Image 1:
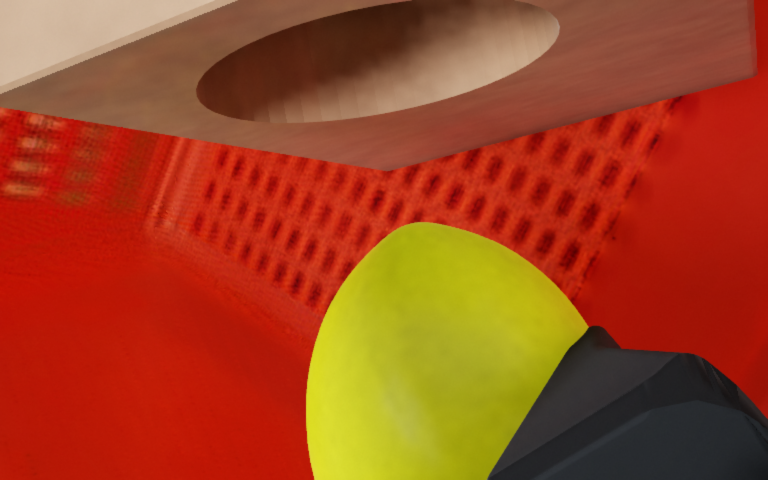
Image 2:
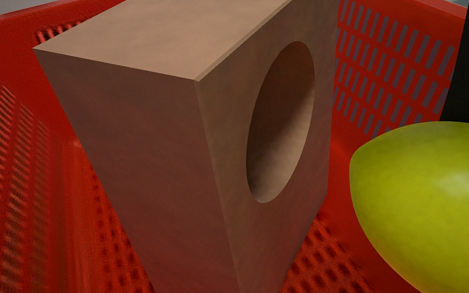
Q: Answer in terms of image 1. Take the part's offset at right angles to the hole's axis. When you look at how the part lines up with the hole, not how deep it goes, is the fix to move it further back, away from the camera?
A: No
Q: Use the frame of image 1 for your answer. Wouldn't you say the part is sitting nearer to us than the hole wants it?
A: No
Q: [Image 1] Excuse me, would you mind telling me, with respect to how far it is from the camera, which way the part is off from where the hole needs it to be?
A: Too far from the camera
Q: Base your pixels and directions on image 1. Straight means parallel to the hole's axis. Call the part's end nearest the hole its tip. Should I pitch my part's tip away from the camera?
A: Yes.
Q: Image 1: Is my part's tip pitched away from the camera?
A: No.
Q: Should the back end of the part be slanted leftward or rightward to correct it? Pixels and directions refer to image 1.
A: It should be slanted leftward.
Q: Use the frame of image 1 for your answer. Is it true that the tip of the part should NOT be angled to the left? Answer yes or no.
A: yes
